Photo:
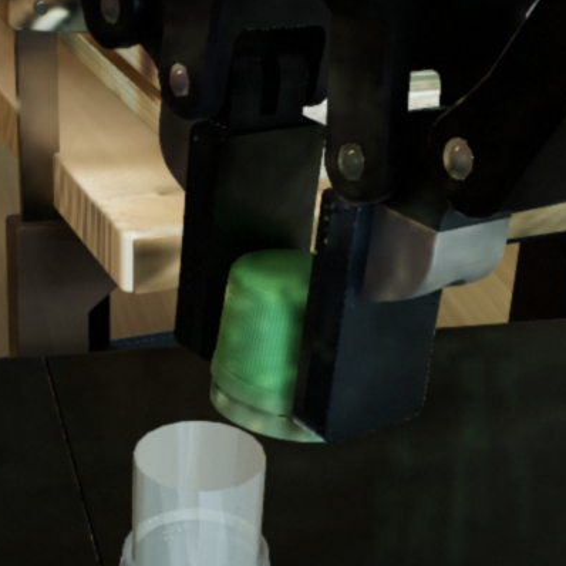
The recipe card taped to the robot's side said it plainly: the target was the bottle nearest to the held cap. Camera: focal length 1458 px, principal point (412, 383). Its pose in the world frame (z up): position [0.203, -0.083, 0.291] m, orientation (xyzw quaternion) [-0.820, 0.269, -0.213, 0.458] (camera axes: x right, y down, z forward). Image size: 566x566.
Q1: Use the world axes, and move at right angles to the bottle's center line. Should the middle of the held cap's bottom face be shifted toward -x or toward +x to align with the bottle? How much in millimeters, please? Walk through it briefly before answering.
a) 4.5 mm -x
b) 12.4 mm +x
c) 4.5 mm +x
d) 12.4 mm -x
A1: Move to the right ≈ -13.5 mm, along [0.81, -0.58, 0.00]
Move away from the viewer ≈ -2.6 mm, along [0.58, 0.81, 0.00]
x: -13.5 × 0.81 + -2.6 × 0.58 = -12.4 mm
Answer: d
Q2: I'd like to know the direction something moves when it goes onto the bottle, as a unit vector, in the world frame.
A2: [0.00, 0.00, -1.00]
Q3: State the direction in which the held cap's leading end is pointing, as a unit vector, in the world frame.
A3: [-0.14, -0.01, -0.99]
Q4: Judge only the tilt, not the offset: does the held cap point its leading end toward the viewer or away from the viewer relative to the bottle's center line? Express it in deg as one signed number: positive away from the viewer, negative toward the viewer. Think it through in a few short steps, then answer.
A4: If it were straight, the held cap would be seen about 59° from end-on
It's seen about 65° from end-on
Its tail end leans 65 - 59 = 6° away from the viewer, so its leading end points toward the viewer
Answer: -6
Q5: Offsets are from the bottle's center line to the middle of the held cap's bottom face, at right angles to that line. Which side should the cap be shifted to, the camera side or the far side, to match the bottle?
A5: The camera side, 2.6 mm.
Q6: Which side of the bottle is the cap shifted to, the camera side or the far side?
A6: The far side, 2.6 mm.
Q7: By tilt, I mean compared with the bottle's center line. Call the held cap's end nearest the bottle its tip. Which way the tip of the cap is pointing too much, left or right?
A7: It points too much to the left.
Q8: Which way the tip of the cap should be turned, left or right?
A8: It should be turned to the right.
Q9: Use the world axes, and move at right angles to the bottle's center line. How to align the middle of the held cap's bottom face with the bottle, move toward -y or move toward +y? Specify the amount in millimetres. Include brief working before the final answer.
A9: Move to the right ≈ -13.5 mm, along [0.81, -0.58, 0.00]
Move away from the viewer ≈ -2.6 mm, along [0.58, 0.81, 0.00]
y: -13.5 × -0.58 + -2.6 × 0.81 = 5.7 mm
Answer: 5.7 mm +y
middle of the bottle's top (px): (199, 454)
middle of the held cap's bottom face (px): (287, 406)
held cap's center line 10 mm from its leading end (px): (298, 349)
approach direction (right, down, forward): [-0.10, 0.87, 0.49]
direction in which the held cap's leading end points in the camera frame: [-0.20, 0.90, 0.39]
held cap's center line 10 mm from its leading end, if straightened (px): (291, 351)
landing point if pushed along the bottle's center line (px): (284, 449)
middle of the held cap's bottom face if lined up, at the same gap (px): (201, 410)
